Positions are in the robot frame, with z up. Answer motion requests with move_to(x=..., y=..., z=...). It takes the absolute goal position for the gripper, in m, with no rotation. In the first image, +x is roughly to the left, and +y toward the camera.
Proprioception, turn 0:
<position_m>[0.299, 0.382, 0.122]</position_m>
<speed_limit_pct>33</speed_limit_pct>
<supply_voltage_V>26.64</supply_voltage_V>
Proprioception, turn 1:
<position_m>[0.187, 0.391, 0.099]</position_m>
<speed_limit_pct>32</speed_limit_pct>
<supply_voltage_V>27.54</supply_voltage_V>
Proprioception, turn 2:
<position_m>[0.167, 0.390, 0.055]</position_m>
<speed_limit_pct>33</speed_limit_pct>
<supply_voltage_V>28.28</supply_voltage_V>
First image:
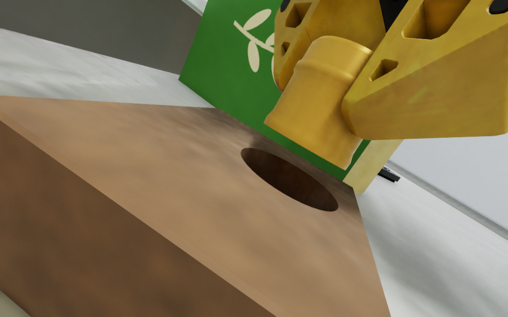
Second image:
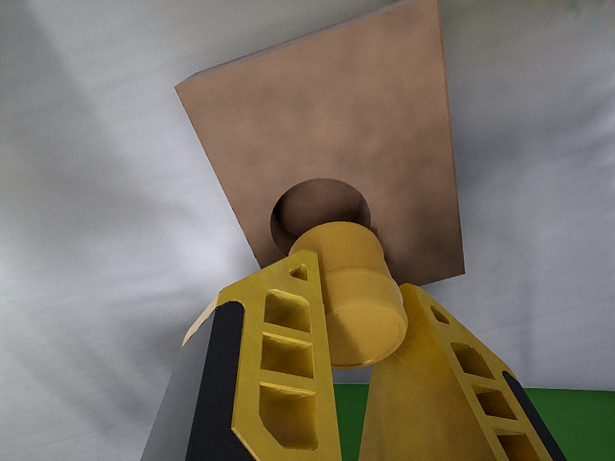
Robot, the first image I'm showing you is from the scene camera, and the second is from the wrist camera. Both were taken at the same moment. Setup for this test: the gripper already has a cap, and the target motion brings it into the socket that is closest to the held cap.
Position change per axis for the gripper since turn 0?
[-0.132, 0.008, -0.067]
